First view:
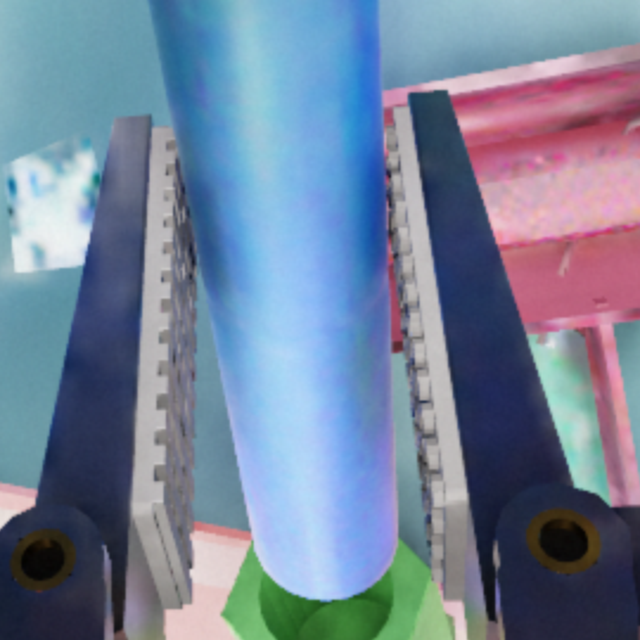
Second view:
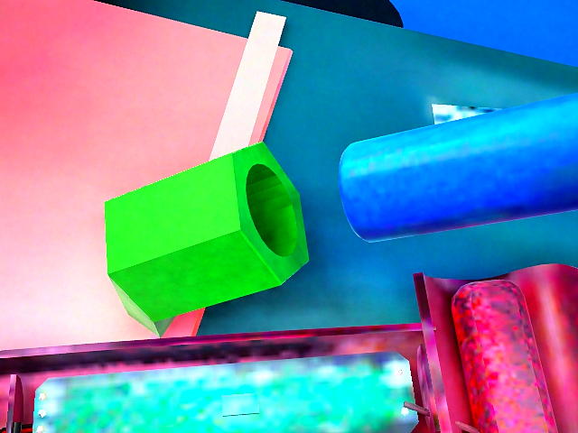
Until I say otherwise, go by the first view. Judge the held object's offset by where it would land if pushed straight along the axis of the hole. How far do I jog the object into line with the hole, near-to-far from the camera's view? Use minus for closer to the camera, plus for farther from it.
+2.9 mm
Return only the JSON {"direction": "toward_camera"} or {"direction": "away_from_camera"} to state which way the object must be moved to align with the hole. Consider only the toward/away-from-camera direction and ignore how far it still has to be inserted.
{"direction": "away_from_camera"}
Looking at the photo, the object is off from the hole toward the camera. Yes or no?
Yes
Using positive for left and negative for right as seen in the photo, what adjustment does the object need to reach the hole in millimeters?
+3.7 mm
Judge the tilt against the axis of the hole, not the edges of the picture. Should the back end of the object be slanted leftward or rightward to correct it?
It should be slanted leftward.
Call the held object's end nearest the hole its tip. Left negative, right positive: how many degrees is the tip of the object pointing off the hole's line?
-7°
